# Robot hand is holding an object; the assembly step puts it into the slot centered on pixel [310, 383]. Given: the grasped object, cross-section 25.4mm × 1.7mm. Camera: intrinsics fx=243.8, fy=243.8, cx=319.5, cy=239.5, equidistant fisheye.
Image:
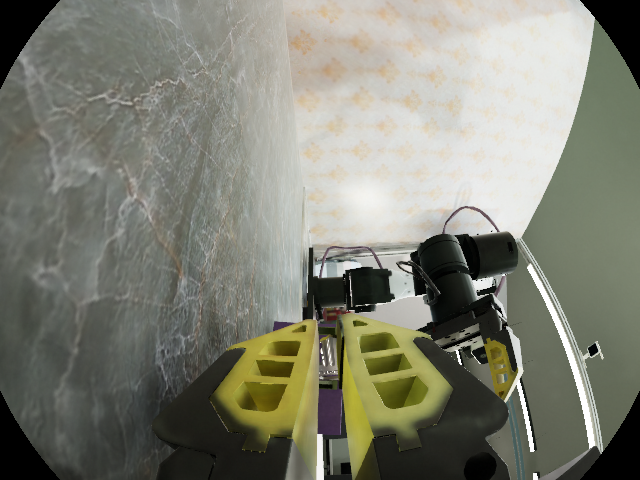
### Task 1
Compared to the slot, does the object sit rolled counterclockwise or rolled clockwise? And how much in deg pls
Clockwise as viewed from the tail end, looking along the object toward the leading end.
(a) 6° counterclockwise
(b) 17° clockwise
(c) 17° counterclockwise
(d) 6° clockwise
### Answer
a

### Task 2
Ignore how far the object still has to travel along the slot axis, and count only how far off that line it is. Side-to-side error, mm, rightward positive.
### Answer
15.1 mm

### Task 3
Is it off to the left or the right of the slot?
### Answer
right

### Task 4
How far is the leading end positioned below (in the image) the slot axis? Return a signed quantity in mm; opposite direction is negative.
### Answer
0.5

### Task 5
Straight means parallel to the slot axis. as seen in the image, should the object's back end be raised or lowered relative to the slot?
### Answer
it should be lowered.

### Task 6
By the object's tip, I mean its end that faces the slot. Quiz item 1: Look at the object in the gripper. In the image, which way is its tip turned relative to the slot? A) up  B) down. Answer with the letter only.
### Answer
B
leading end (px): (333, 378)
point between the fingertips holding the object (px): (327, 326)
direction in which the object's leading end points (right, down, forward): [0.08, 0.79, 0.61]
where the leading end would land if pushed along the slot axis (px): (333, 384)
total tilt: 11°
